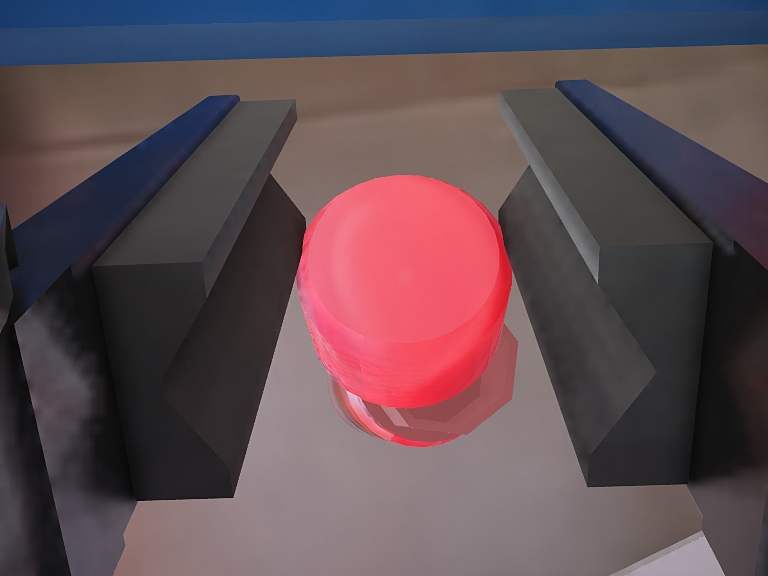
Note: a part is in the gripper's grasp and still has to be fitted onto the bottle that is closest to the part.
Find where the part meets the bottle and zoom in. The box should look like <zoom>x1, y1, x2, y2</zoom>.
<zoom>140, 80, 570, 510</zoom>
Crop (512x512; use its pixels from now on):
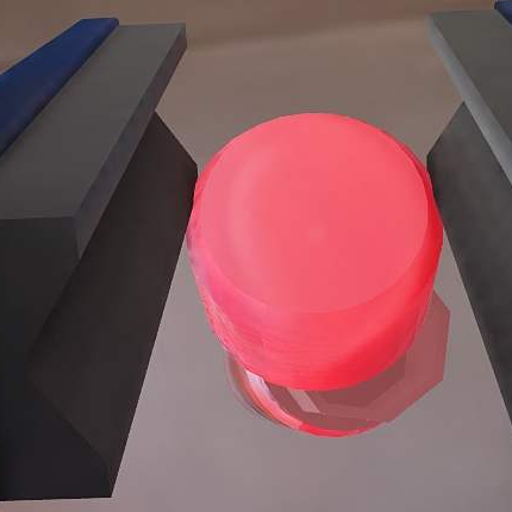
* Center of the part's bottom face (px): (316, 282)
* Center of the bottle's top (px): (365, 333)
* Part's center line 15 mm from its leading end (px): (314, 227)
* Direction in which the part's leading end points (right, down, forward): [0.04, 0.45, 0.89]
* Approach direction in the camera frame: [-0.12, 0.14, 0.98]

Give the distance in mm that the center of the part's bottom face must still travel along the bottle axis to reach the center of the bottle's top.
Unclear when looking along the axis: roughly 0 to 12 mm. A side view would help.
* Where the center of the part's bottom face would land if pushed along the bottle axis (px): (309, 287)
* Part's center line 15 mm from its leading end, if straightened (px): (334, 267)

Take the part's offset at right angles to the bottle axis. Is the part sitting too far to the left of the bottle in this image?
Yes

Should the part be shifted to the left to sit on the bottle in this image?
No

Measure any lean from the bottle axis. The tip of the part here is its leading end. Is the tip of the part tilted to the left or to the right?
The tip is tilted to the right.

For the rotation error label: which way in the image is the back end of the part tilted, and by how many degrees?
Left, 8°

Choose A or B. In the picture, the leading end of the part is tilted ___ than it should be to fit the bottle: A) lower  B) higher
A

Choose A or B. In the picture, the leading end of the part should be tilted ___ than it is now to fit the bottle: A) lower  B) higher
B

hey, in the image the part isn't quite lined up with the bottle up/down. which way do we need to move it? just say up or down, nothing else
down

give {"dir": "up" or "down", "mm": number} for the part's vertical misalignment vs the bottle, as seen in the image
{"dir": "up", "mm": 6}
